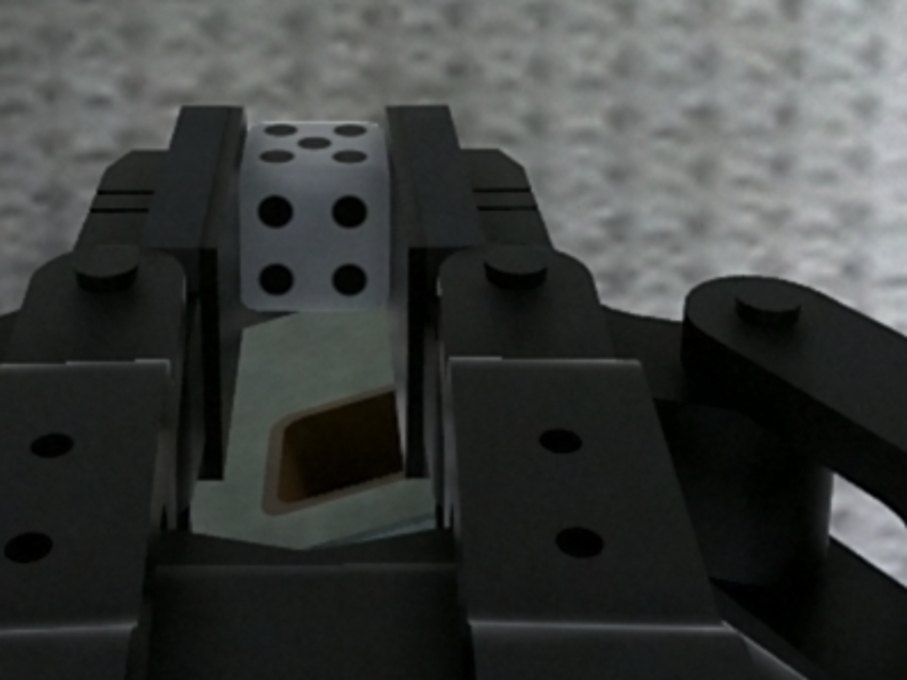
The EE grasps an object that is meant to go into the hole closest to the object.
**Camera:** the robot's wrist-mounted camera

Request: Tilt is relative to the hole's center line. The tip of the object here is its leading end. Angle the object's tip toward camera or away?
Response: toward
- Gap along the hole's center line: 23 mm
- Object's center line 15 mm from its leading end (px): (314, 150)
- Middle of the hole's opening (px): (361, 439)
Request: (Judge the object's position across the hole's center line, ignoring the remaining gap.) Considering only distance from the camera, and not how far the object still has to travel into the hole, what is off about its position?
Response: It is too close to the camera
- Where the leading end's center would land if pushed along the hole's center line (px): (378, 470)
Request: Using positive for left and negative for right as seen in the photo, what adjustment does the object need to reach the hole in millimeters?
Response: +1 mm
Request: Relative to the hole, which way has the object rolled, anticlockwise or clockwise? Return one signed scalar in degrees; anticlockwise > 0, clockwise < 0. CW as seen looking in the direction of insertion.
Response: -1
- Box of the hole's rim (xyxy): [275, 376, 449, 508]
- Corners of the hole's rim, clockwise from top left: (284, 422), (438, 376), (449, 457), (275, 508)
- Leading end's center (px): (315, 281)
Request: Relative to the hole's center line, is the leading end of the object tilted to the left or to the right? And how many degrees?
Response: Left, 17°
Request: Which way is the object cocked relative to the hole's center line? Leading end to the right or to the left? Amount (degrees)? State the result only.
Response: Left, 17°
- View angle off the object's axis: 63°
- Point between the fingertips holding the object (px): (315, 216)
